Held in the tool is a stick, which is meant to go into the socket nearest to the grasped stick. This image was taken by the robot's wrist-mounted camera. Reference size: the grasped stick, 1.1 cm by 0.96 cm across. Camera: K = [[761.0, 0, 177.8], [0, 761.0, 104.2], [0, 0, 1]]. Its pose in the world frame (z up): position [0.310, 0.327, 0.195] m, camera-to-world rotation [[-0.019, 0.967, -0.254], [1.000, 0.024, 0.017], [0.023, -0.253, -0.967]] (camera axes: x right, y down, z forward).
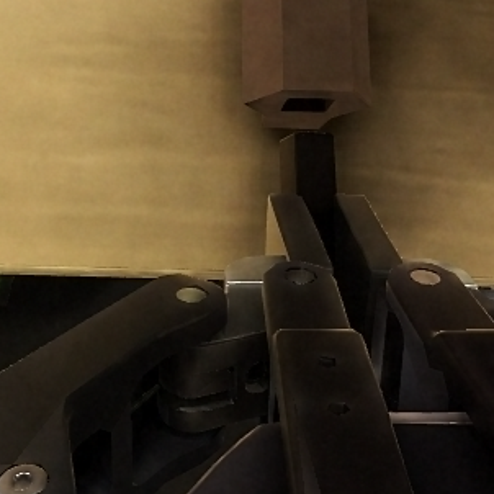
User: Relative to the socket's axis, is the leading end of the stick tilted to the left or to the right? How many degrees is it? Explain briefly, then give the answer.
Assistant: Leading end at (305, 136)
10 mm back along its center line: (307, 179)
If it were straight, that would be at (306, 179)
The difference has a component of 0.9 px to the right
At about 4.46 px/mm, that's 0.9 / 4.46 = 0.2 mm
Its back end leans asin(0.2 / 10) = 1° that way, so its leading end points to the left
Final answer: left, 1°
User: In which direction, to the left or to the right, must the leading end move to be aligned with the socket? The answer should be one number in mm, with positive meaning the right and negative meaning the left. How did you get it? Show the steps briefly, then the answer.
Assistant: Leading end at (305, 136), socket at (307, 105)
Gap along the axis ≈ 7.3 mm
Pushed straight in, it lands at (304, 105)
Its miss has a component of 2.2 px to the left
Scale that way ≈ 4.35 px/mm
Offset = 2.2 / 4.35 = 0.5 mm
Final answer: 0.5
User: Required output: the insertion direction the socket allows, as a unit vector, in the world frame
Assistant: [-1.00, 0.00, 0.00]
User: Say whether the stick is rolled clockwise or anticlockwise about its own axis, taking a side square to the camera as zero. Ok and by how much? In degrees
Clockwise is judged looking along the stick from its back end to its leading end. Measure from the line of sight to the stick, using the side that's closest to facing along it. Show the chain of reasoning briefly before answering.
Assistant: Across its leading end, its midline runs from (286, 135) to (325, 137)
Square to the camera, that would run from (284, 136) to (326, 135)
So it's rolled about 23° clockwise
Final answer: clockwise, 23°
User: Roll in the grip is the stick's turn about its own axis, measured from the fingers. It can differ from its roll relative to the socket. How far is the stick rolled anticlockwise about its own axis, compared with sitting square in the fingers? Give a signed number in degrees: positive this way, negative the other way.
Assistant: -14
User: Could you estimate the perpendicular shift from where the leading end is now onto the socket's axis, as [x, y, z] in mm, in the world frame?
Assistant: [0.0, 0.5, 0.0]
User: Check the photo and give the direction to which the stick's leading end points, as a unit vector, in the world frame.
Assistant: [-1.00, -0.02, 0.01]
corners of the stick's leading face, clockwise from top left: (277, 139), (295, 130), (335, 132), (315, 141)
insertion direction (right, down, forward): [0.02, -0.97, 0.25]
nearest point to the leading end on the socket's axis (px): (307, 136)
